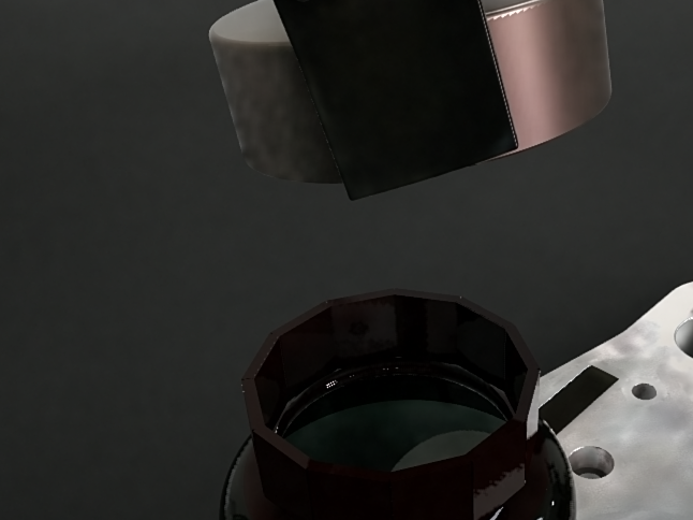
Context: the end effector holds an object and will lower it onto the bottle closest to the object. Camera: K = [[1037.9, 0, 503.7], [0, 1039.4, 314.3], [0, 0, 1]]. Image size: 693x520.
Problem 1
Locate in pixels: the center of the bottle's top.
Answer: (391, 373)
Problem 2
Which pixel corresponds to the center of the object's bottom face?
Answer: (427, 115)
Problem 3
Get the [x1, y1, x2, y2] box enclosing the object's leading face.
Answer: [243, 63, 610, 184]
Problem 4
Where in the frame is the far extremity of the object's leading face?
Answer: (425, 72)
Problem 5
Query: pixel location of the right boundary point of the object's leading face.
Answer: (608, 83)
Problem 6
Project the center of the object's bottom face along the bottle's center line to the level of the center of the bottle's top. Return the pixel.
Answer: (435, 336)
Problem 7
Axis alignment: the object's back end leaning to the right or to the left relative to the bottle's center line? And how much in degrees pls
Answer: left, 8 degrees
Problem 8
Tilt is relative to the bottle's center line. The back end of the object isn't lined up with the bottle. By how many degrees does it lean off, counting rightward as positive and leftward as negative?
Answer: -8°
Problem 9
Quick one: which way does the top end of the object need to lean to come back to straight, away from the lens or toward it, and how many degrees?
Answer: Toward the lens, 11°
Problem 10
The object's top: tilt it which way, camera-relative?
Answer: Toward the camera.
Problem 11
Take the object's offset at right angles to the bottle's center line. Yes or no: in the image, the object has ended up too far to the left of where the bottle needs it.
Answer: No
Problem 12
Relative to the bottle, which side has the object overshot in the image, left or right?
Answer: Right
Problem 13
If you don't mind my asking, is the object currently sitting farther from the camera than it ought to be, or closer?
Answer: farther
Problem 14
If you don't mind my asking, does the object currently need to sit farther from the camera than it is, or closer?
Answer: closer
